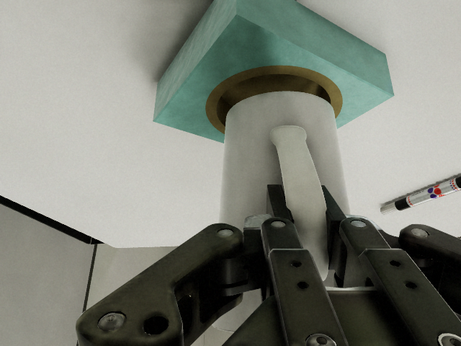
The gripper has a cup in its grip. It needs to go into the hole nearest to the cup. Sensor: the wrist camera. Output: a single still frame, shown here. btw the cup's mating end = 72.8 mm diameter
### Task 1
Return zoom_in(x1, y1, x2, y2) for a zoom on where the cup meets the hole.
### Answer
zoom_in(190, 0, 410, 220)
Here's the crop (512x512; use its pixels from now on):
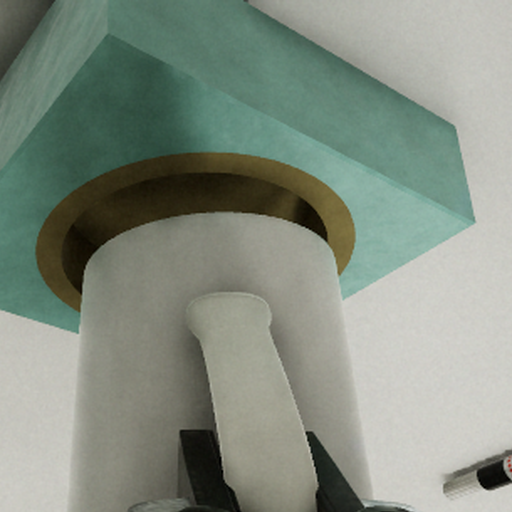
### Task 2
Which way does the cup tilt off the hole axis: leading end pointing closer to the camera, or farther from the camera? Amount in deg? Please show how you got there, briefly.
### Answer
If it were straight, the cup would be seen about 57° from end-on
It's seen about 65° from end-on
Its back end leans 65 - 57 = 8° farther from the camera, so its leading end points closer to the camera
Final answer: closer, 8 degrees
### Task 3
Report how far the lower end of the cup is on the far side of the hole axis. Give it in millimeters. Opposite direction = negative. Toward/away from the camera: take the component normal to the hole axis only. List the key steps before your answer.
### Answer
Leading end at (207, 273), hole at (192, 259)
Gap along the axis ≈ 8.8 mm
Pushed straight in, it lands at (205, 247)
Its miss has a component of 11.2 px closer to the camera
Scale that way ≈ 1.96 px/mm
Offset = 11.2 / 1.96 = 5.7 mm
Final answer: -5.7
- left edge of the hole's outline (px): (62, 268)
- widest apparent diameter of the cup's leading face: 250 px
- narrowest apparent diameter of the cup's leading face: 109 px
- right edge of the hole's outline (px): (327, 250)
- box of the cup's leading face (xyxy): [84, 210, 334, 320]
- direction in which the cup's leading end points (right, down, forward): [0.00, -0.96, 0.29]
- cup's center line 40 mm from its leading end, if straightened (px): (213, 401)
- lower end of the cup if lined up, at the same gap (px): (193, 285)
